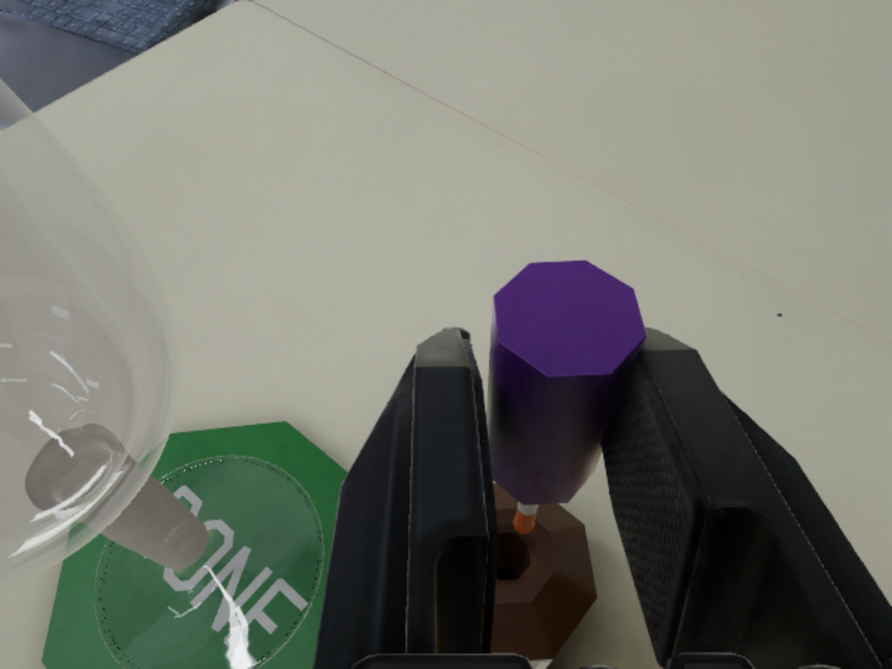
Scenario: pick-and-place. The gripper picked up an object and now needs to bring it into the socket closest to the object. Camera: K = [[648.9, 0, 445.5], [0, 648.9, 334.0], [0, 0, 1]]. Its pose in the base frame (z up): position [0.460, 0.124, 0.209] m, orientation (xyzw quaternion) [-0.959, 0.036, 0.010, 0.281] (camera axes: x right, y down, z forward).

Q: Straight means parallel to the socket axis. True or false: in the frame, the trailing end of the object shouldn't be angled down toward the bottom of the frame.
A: False
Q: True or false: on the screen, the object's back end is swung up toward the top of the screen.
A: True
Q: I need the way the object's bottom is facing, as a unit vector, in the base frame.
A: [-0.02, -0.05, -1.00]
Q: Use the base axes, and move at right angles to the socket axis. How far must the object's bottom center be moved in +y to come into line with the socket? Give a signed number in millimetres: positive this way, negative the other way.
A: -1.4
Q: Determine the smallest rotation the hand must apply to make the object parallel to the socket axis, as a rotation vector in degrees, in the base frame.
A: [3, -1, 0]
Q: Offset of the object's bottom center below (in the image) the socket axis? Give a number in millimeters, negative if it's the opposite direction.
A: -1.6
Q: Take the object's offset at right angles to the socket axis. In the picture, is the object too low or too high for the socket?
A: It's too high in the picture.
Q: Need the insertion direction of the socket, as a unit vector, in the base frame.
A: [0.00, 0.00, -1.00]
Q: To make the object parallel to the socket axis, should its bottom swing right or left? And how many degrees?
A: Right, 1°
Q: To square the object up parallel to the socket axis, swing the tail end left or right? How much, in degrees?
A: Left, 1°
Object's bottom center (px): (523, 526)
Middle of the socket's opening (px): (506, 554)
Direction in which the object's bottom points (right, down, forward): [0.02, 0.58, 0.81]
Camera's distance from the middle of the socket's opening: 16.5 cm
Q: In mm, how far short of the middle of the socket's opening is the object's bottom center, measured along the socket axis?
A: Hard to tell when looking along the axis: probably 14 to 31 mm. A side view would help.
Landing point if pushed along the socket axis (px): (518, 547)
